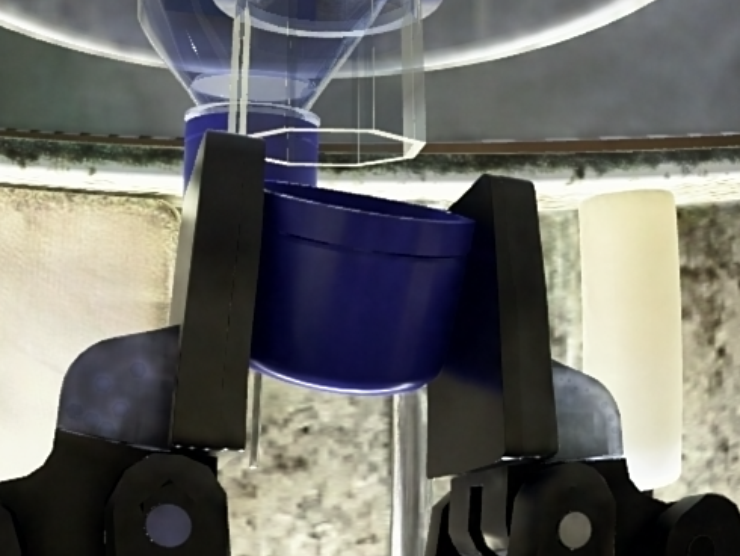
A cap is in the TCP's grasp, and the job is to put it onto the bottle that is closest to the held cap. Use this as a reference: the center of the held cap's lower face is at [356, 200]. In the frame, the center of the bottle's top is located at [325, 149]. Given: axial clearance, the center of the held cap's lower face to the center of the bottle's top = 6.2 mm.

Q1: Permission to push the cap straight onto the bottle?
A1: No. Tilt the cap's tail end 10° right and 12° to the near side, pivoting on its leading end. Move the cap 4.1 mm left and 3.7 mm to the near side. Then slide it straight on.
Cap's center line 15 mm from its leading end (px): [336, 309]
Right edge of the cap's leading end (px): [473, 219]
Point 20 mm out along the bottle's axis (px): [323, 305]
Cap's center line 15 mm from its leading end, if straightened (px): [355, 314]
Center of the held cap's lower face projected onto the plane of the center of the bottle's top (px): [356, 154]
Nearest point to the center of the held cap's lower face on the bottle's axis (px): [324, 197]
